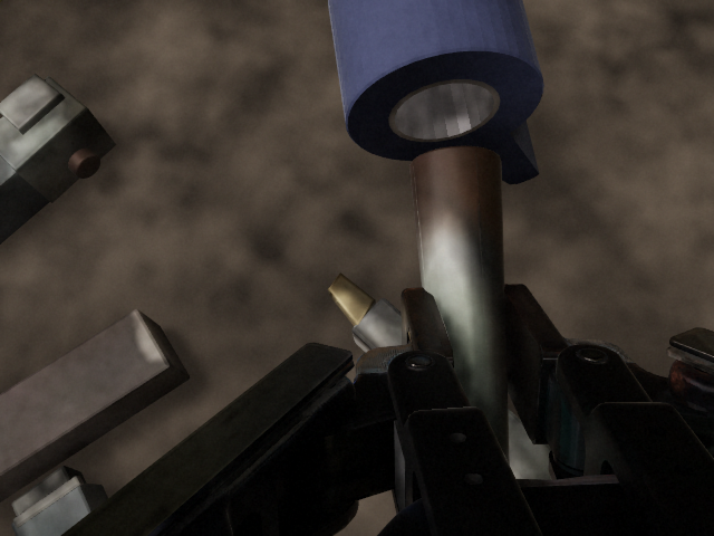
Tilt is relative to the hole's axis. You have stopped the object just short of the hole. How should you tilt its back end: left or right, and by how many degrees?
Right, 7°
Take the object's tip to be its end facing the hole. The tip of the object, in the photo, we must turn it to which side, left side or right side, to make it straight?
left
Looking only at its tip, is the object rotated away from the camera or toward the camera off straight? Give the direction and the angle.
Toward the camera, 5°
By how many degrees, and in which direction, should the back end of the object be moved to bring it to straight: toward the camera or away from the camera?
5°, toward the camera
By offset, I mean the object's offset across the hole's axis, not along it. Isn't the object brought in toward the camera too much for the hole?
No
